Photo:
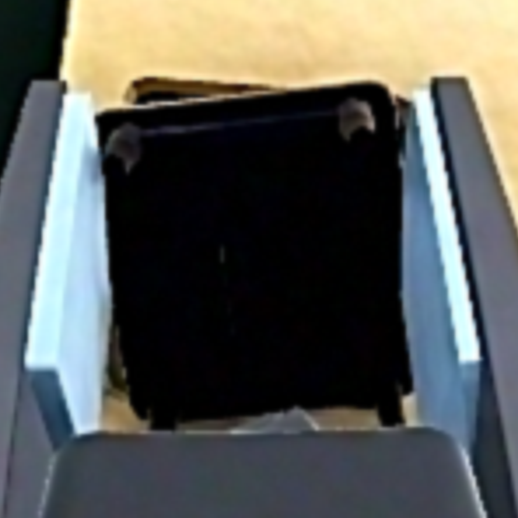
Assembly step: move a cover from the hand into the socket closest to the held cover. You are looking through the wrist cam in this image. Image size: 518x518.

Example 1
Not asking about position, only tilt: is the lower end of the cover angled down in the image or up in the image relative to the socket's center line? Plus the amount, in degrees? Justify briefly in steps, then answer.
Lower end at (257, 257)
10 mm back along its center line: (256, 282)
If it were straight, that would be at (258, 253)
The difference has a component of 28.7 px down in the image
At about 8.11 px/mm, that's 28.7 / 8.11 = 3.5 mm
Its upper end leans asin(3.5 / 10) = 20° that way, so its lower end points up in the image
Answer: up, 20°
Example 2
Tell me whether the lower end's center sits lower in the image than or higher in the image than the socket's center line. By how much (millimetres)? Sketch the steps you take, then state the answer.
Lower end at (257, 257), socket at (259, 247)
Gap along the axis ≈ 10.6 mm
Pushed straight in, it lands at (256, 260)
Its miss has a component of 12.7 px down in the image
Scale that way ≈ 7.03 px/mm
Offset = 12.7 / 7.03 = 1.8 mm
Answer: lower, 1.8 mm
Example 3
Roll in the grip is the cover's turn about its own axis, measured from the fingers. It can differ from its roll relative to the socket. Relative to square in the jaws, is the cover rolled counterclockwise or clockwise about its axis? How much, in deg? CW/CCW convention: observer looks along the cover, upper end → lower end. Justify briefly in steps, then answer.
Across its lower end, its midline runs from (107, 270) to (408, 239)
Square in the fingers, that would run from (106, 256) to (408, 253)
So it's rolled about 6° counterclockwise
Answer: counterclockwise, 6°
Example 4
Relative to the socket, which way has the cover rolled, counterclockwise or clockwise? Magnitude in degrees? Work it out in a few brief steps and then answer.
Across its lower end, its midline runs from (107, 270) to (408, 239)
Matched to the socket, that would run from (106, 244) to (407, 266)
So it's rolled about 11° counterclockwise
Answer: counterclockwise, 11°
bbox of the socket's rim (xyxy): [95, 73, 417, 420]
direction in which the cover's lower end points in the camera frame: [-0.04, -0.07, 1.00]
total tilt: 21°
